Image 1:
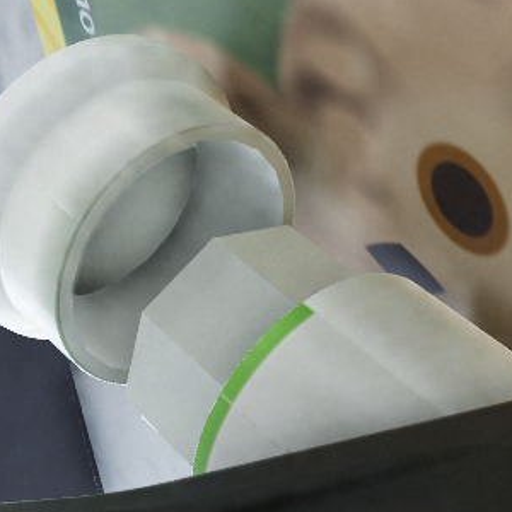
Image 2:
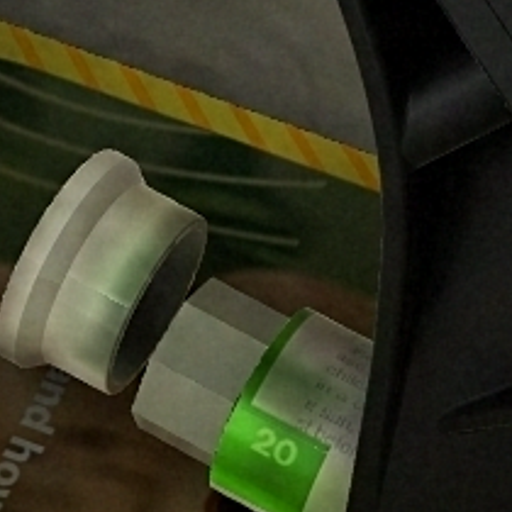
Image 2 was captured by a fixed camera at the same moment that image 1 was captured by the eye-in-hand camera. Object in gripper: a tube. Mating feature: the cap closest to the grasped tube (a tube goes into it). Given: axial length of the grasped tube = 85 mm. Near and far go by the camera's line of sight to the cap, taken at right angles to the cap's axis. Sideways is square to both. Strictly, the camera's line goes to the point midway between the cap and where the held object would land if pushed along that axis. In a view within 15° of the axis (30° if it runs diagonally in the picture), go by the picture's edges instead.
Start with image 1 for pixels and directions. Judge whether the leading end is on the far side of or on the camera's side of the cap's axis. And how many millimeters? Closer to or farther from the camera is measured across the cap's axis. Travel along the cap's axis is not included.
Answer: Far side, 4.9 mm

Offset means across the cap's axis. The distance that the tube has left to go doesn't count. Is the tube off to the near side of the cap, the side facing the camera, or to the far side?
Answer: far

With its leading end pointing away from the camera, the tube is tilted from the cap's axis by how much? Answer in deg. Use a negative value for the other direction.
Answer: 0.2
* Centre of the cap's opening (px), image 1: (183, 258)
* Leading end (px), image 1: (226, 331)
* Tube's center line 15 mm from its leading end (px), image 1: (328, 420)
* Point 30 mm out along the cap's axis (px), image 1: (401, 433)
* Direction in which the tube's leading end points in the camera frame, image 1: [-0.60, -0.41, 0.69]
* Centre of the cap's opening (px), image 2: (158, 306)
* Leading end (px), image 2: (174, 351)
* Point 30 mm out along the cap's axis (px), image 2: (340, 404)
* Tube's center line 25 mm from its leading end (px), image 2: (328, 434)
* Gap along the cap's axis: 6.0 mm
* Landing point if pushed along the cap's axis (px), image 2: (138, 332)
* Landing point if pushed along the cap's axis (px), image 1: (190, 301)

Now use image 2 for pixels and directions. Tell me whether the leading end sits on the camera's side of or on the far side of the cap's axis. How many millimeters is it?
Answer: Camera's side, 3.3 mm
